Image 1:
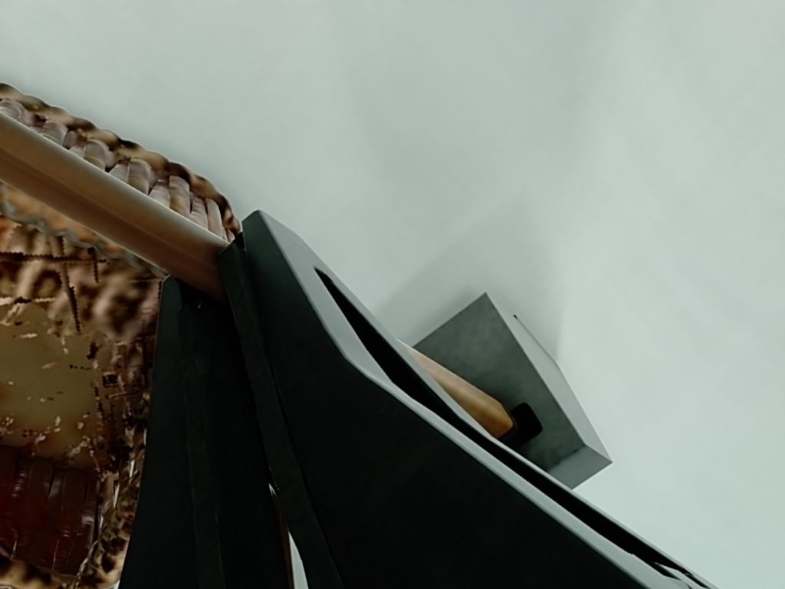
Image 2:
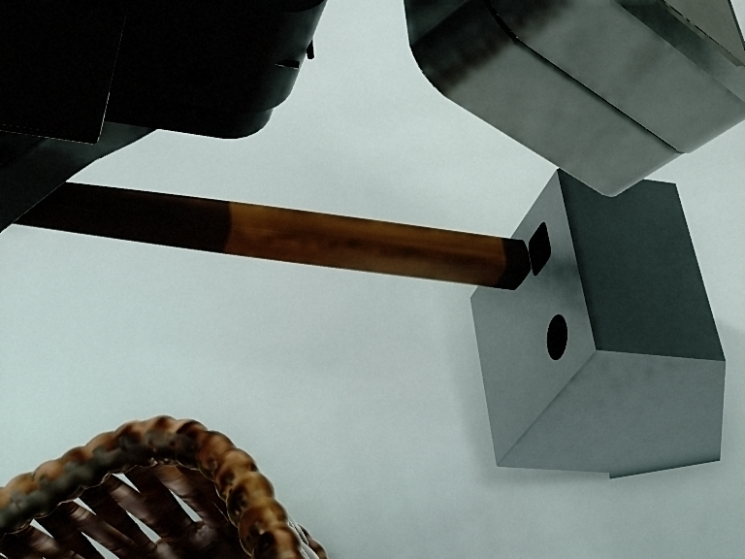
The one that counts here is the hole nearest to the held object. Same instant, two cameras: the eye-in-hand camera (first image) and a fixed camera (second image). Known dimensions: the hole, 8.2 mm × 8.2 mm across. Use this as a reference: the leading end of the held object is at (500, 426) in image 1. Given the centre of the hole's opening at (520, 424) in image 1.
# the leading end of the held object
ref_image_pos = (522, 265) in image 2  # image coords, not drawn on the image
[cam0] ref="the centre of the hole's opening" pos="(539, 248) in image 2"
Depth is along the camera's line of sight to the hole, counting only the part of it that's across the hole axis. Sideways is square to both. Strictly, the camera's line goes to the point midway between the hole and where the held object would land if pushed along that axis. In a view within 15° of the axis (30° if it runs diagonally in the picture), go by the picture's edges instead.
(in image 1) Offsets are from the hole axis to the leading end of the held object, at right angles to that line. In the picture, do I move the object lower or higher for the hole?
Move it higher in the picture.
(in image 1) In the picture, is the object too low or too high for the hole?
It's too low in the picture.
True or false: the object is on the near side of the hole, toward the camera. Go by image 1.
False
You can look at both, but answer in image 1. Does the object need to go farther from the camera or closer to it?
Closer to the camera, by 2.6 mm.
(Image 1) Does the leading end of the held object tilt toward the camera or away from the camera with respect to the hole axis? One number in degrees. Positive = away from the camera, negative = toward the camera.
1.3
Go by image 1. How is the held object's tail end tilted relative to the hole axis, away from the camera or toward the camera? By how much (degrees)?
toward, 1.3 deg
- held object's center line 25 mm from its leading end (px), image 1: (459, 403)
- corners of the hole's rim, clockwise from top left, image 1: (496, 420), (525, 400), (544, 429), (514, 450)
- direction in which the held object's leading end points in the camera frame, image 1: [0.43, 0.31, 0.85]
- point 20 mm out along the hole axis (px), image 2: (439, 237)
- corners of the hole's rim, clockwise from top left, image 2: (544, 218), (552, 254), (534, 279), (527, 243)
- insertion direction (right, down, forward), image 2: [0.95, 0.09, 0.30]
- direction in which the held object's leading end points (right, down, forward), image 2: [0.94, 0.11, 0.31]
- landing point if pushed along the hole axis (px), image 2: (540, 267)
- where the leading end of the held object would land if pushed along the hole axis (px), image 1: (505, 429)
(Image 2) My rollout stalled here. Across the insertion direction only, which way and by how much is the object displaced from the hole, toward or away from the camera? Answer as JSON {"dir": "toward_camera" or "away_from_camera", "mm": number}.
{"dir": "toward_camera", "mm": 1.2}
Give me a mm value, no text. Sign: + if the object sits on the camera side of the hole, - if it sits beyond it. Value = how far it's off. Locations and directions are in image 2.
1.2
